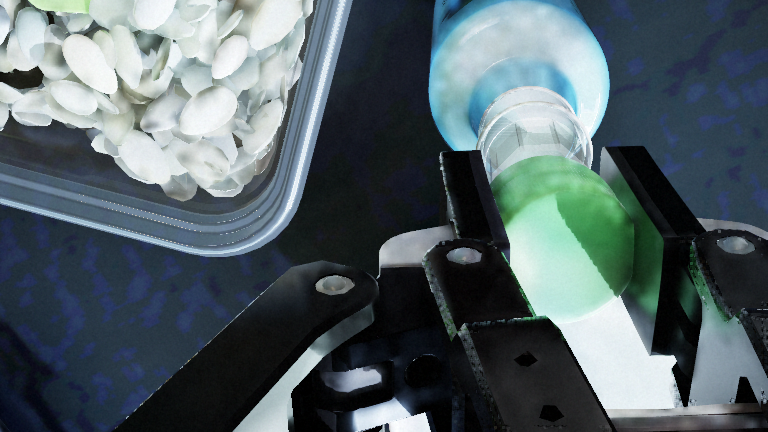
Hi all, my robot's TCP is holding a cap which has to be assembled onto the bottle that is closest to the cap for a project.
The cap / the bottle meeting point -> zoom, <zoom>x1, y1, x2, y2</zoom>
<zoom>410, 90, 700, 380</zoom>
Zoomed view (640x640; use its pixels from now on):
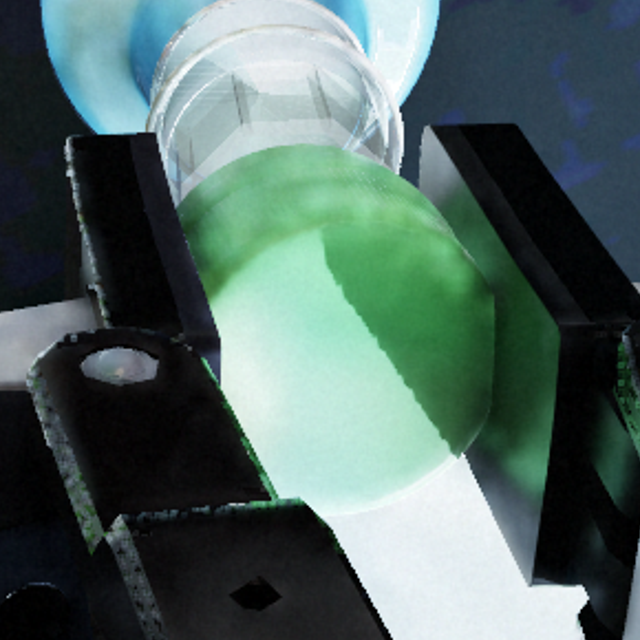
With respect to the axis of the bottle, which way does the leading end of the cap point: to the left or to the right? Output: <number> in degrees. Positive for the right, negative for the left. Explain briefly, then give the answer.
Leading end at [294, 287]
10 mm back along its center line: [318, 329]
If it were straight, that would be at [305, 341]
The difference has a component of 14.8 px to the right
At about 12.86 px/mm, that's 14.8 / 12.86 = 1.2 mm
Its rear end leans asin(1.2 / 10) = 7° that way, so its leading end points to the left
Answer: -7
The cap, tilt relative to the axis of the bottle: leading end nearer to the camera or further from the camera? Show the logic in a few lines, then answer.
Leading end at [294, 287]
10 mm back along its center line: [318, 329]
If it were straight, that would be at [305, 341]
The difference has a component of 8.0 px nearer to the camera
At about 11.3 px/mm, that's 8.0 / 11.3 = 0.7 mm
Its rear end leans asin(0.7 / 10) = 4° that way, so its leading end points further from the camera
Answer: further
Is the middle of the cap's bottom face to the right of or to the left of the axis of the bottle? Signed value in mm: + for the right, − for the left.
-0.8
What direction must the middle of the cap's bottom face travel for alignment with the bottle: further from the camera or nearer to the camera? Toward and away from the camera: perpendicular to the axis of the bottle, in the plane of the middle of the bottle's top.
further
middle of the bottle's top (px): [288, 219]
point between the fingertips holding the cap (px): [284, 235]
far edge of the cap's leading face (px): [325, 420]
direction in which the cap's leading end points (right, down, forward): [-0.03, -0.33, 0.94]
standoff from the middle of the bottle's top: 18.1 mm
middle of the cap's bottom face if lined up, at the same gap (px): [308, 304]
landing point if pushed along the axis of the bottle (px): [275, 203]
